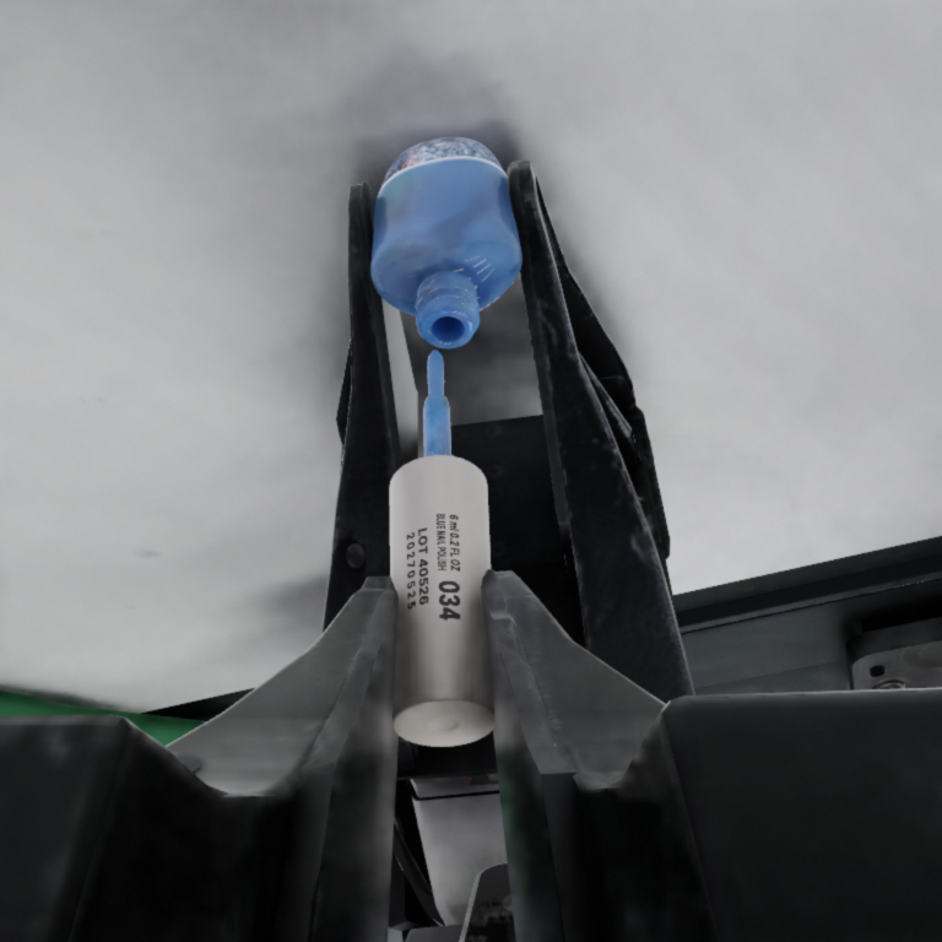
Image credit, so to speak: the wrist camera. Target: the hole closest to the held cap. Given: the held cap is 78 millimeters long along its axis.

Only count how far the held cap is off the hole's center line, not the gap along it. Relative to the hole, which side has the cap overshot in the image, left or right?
Left
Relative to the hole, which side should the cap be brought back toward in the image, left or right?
Right
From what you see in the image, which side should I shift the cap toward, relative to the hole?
The right
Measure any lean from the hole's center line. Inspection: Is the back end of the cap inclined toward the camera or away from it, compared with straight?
The back end is inclined 2° toward the camera.
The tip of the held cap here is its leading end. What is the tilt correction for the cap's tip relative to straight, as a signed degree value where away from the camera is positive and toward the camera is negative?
-2°
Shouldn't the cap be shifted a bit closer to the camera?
Yes
